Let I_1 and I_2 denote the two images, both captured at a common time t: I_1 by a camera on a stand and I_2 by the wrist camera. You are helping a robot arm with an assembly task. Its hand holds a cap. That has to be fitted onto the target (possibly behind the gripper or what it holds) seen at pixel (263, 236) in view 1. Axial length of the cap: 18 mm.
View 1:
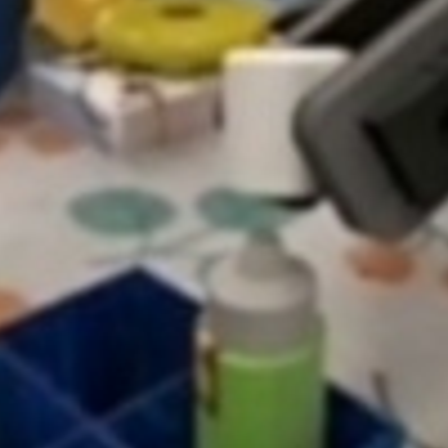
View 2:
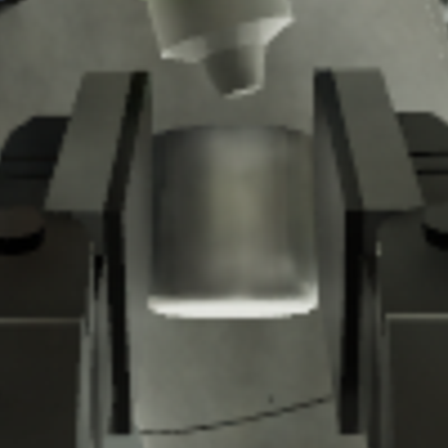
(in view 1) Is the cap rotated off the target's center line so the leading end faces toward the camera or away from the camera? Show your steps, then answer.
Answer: If it were straight, the cap would be seen about 63° from end-on
It's seen about 80° from end-on
Its back end leans 80 - 63 = 17° away from the camera, so its leading end points toward the camera
=> Toward

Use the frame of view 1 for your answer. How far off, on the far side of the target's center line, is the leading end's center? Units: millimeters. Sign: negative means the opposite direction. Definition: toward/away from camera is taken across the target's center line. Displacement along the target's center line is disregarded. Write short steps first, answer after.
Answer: View 1: leading end at (287, 185), target at (263, 236)
View 2: leading end at (231, 140), target at (242, 92)
Let g be the gap along the axis, d the offset away from view 1's camera, and s the offset to the right in view 1
s ≈ 3.2 mm
In view 1 it looks 6.8 mm out along the axis: 0.87 g + 0.49 d - 0.01 s = 6.8
In view 2 it looks -2.5 mm across the axis (right is positive): -0.86 d + 0.51 s = -2.5
Solving: g = 5.1 mm, d = 4.8 mm
=> +4.8
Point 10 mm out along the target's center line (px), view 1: (264, 168)
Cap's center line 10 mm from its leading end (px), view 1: (288, 112)
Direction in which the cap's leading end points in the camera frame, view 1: [-0.01, 1.00, -0.03]
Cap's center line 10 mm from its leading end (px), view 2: (232, 232)
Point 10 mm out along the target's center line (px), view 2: (266, 179)
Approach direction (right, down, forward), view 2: [-0.27, -0.95, 0.19]
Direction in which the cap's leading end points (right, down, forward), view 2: [0.00, -0.95, 0.32]
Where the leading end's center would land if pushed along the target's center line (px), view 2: (218, 94)
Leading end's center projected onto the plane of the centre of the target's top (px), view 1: (287, 218)

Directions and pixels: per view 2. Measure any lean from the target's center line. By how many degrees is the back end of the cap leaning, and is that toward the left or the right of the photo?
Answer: 15°, toward the left.

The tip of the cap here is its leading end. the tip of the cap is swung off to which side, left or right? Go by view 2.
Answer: right
